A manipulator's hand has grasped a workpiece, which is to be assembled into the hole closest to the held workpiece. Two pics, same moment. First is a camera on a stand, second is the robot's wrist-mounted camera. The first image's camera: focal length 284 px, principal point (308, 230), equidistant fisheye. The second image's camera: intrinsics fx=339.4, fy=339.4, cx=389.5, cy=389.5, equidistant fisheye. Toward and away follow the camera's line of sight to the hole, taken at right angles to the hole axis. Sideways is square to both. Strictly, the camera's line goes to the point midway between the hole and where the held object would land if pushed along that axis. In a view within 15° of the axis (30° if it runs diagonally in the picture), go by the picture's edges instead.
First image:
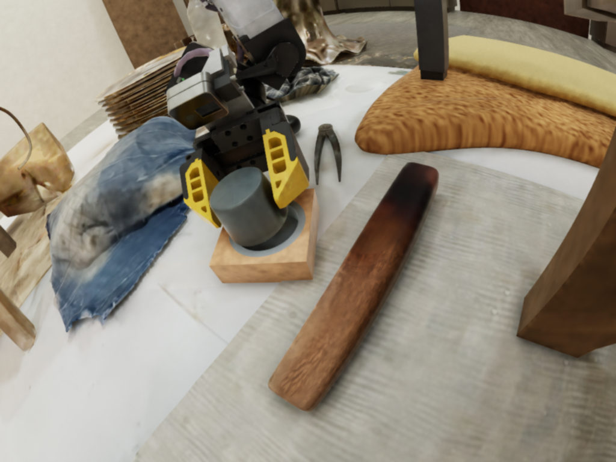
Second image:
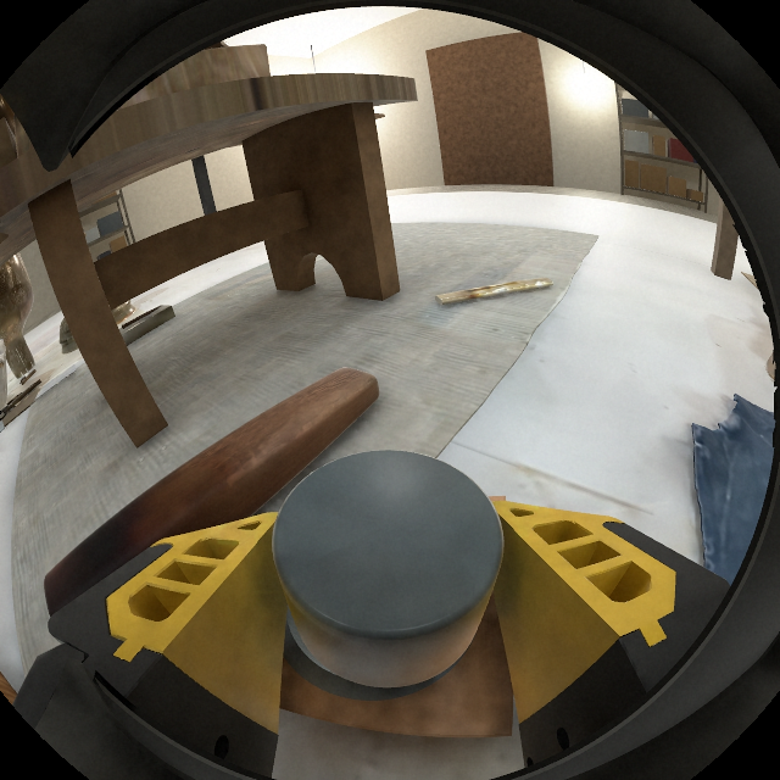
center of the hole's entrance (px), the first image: (266, 224)
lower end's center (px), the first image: (258, 219)
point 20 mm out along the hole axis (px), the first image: (259, 209)
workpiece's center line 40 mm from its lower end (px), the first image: (236, 189)
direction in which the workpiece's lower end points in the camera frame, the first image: [0.35, 0.60, 0.72]
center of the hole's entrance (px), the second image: (370, 594)
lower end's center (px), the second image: (387, 598)
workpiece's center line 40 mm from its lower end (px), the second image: (388, 533)
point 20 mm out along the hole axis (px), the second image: (358, 571)
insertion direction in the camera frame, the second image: [0.14, 0.81, 0.57]
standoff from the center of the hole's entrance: 4.7 mm
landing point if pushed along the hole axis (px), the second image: (389, 603)
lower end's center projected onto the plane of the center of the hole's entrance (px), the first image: (259, 223)
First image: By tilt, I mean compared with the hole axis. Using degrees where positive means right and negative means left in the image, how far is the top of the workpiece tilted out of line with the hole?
-8.7°
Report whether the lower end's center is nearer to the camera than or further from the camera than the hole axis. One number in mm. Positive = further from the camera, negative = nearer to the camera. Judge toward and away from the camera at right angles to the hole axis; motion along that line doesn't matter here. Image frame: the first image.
5.2
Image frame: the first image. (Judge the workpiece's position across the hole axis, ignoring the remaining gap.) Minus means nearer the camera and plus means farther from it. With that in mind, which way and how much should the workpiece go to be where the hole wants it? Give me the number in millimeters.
-5.2 mm
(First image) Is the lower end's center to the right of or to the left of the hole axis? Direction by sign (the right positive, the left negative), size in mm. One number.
-4.7
